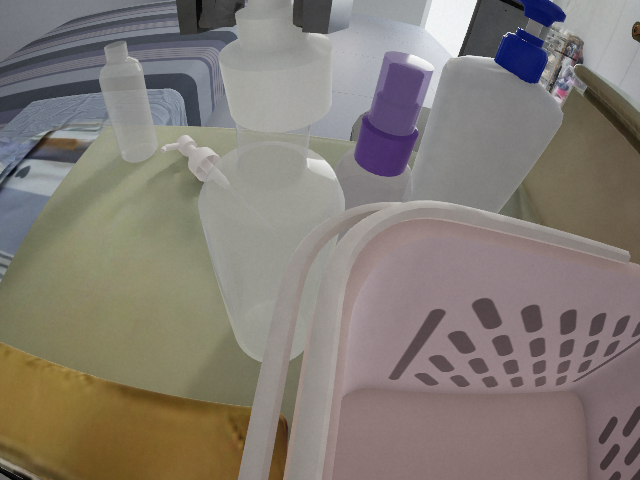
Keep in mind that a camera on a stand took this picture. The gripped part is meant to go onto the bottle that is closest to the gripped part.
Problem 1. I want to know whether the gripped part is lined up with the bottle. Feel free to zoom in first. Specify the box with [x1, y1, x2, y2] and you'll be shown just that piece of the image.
[150, 0, 450, 300]
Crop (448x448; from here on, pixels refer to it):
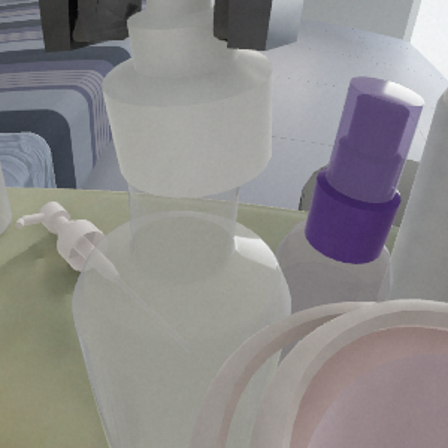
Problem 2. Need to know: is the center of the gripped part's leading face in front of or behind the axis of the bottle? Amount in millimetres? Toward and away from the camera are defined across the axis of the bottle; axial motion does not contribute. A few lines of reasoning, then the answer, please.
Bottom at (195, 154), bottle at (182, 244)
Gap along the axis ≈ 18.4 mm
Pushed straight on, it lands at (191, 241)
Its miss has a component of 3.3 px away from the viewer
Scale that way ≈ 3.27 px/mm
Offset = 3.3 / 3.27 = 1.0 mm
Answer: behind, 1.0 mm
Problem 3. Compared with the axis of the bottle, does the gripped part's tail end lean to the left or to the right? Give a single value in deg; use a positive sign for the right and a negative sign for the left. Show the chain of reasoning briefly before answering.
Bottom at (195, 154)
20 mm back along its center line: (187, 40)
If it were straight, that would be at (203, 38)
The difference has a component of 15.7 px to the left
At about 7.03 px/mm, that's 15.7 / 7.03 = 2.2 mm
Its tail end leans asin(2.2 / 20) = 6° that way, so its bottom points to the right
Answer: -6
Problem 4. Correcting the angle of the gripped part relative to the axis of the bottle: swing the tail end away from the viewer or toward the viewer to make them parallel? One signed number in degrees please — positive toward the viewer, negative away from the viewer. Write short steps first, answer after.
If it were straight, the gripped part would be seen about 63° from end-on
It's seen about 59° from end-on
Its tail end leans 63 - 59 = 4° toward the viewer, so its bottom points away from the viewer
Answer: -4
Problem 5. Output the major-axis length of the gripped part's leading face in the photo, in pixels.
151 px
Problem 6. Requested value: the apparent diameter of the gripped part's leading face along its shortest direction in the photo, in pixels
76 px
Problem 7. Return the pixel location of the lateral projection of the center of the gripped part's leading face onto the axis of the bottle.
(185, 157)
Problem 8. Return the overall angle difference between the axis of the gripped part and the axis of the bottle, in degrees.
7°
